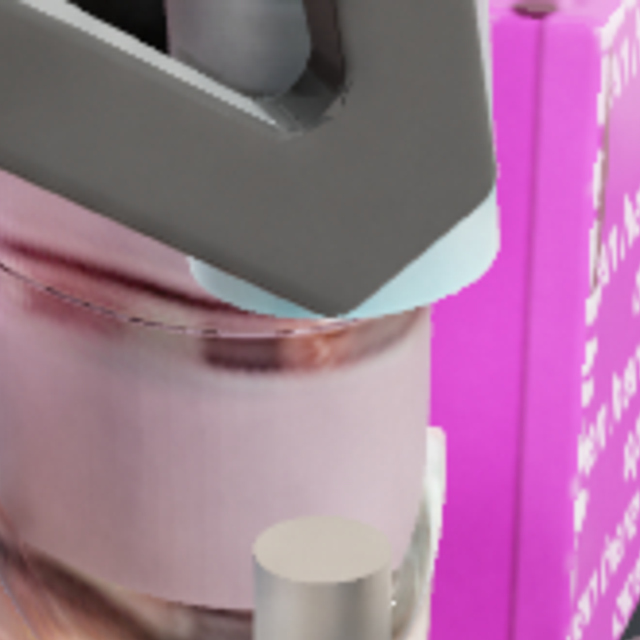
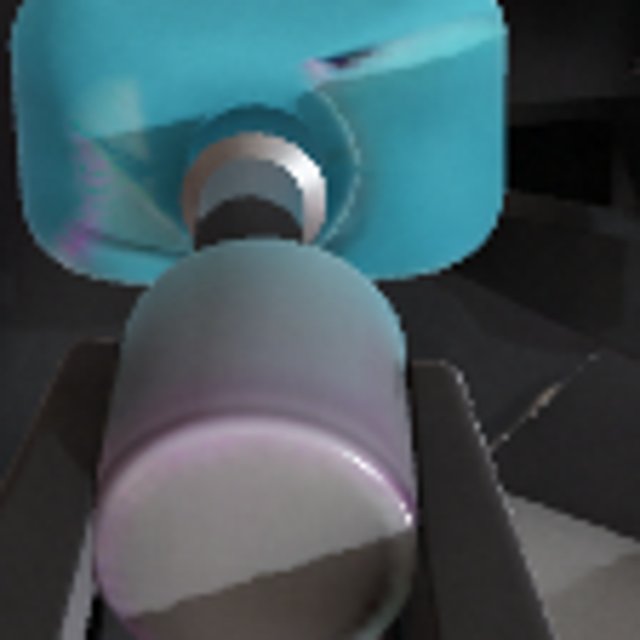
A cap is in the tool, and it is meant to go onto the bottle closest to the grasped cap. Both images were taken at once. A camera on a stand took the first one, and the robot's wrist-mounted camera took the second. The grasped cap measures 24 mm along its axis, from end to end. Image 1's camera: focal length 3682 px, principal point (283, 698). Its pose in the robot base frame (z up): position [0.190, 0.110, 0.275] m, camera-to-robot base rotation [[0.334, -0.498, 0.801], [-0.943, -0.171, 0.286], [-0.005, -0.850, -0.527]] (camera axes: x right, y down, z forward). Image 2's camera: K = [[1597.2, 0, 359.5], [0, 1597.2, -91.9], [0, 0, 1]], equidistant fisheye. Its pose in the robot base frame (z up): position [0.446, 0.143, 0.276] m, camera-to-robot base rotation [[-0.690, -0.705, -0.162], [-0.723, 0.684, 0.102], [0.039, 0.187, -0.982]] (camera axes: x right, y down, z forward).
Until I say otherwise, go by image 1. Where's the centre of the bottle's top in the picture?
(322, 548)
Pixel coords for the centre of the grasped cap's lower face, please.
(343, 248)
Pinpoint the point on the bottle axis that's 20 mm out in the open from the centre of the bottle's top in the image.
(322, 296)
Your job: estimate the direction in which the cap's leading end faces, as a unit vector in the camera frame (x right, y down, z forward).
[0.07, 0.84, 0.54]
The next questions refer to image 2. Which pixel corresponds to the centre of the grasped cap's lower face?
(263, 364)
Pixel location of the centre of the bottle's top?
(249, 248)
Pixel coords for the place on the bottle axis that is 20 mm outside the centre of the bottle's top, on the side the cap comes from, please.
(243, 348)
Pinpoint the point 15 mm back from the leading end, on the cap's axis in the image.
(257, 477)
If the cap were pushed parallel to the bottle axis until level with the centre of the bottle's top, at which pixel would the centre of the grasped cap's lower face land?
(268, 240)
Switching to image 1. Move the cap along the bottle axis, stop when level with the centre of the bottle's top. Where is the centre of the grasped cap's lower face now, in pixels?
(342, 556)
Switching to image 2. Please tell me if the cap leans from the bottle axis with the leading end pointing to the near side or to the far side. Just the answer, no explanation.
Near side
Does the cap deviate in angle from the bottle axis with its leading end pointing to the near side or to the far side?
Near side
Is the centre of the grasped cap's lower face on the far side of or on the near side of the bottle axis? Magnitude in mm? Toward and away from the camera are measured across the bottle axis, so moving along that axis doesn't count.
0.8 mm to the near side
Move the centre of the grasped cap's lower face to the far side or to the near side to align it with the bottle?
Far side
